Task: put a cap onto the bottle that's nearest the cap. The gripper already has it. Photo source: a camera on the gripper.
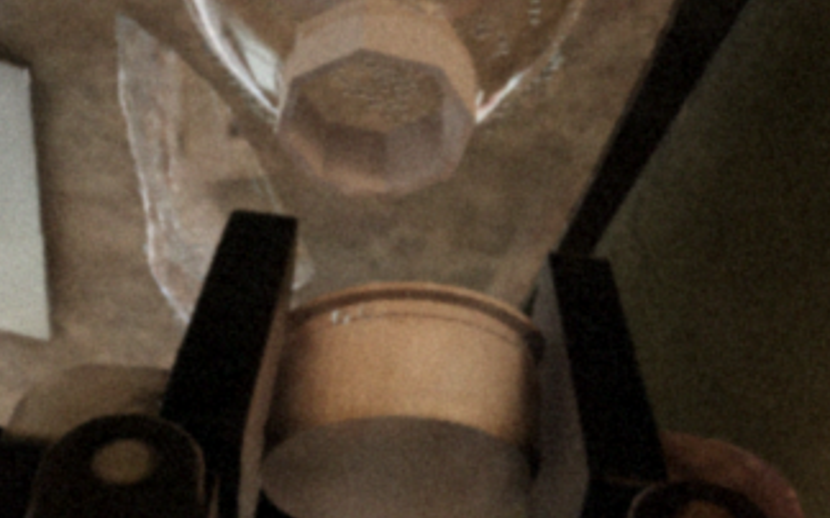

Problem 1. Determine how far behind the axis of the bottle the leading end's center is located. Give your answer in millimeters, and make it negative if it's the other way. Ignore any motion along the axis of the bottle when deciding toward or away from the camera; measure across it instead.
3.8

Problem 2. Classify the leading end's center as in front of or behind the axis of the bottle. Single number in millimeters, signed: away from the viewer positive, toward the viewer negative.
3.8

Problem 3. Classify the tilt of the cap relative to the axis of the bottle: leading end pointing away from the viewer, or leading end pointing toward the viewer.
toward
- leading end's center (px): (404, 362)
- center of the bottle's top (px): (374, 129)
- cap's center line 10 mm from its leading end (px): (403, 447)
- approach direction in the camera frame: [0.00, -0.72, 0.69]
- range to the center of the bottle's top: 14.2 cm
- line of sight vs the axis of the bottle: 42°
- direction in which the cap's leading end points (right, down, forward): [0.00, -0.78, 0.63]
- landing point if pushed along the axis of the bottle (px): (406, 153)
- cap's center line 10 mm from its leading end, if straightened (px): (403, 443)
